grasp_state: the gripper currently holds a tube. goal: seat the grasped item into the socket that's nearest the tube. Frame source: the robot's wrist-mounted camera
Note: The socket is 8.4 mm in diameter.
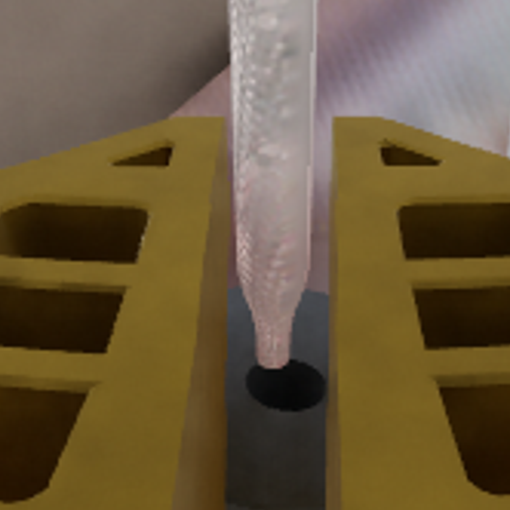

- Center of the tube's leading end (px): [273, 356]
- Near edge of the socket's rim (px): [281, 411]
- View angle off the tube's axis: 35.9°
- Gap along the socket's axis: 2.4 mm
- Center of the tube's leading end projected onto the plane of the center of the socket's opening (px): [270, 372]
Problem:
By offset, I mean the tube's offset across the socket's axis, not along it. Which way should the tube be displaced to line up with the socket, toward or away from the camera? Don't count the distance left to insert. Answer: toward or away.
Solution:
toward
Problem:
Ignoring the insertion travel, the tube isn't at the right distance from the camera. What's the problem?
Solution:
It's too far from the camera.
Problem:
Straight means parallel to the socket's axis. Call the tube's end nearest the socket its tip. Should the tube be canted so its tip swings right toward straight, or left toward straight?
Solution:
Left
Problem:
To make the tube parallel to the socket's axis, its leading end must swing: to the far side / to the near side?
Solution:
Near side
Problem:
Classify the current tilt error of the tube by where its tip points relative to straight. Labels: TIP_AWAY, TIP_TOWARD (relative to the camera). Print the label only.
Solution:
TIP_AWAY
